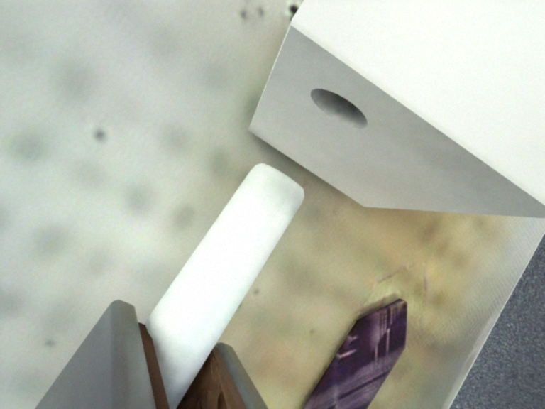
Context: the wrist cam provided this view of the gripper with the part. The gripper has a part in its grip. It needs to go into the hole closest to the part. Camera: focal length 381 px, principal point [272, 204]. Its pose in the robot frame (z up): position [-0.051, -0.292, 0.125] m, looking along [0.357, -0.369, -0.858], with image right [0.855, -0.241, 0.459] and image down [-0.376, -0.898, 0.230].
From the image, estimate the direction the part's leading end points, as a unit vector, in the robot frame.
[0.80, 0.60, 0.00]
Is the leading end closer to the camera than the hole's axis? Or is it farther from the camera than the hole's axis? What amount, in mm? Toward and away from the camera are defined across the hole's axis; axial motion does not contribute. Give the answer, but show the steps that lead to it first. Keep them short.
Leading end at [283, 175], hole at [338, 109]
Gap along the axis ≈ 16.4 mm
Pushed straight in, it lands at [333, 95]
Its miss has a component of 9.4 px closer to the camera
Scale that way ≈ 2.1 px/mm
Offset = 9.4 / 2.1 = 4.5 mm
So: 4.5 mm closer
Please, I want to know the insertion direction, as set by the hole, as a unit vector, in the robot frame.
[0.79, 0.61, 0.00]
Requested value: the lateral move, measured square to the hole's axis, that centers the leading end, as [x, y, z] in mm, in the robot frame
[2.5, -3.2, -2.8]
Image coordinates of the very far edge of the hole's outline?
[332, 118]
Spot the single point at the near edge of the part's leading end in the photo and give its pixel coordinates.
[285, 171]
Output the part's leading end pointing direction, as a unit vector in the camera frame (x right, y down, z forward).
[0.54, -0.84, 0.06]
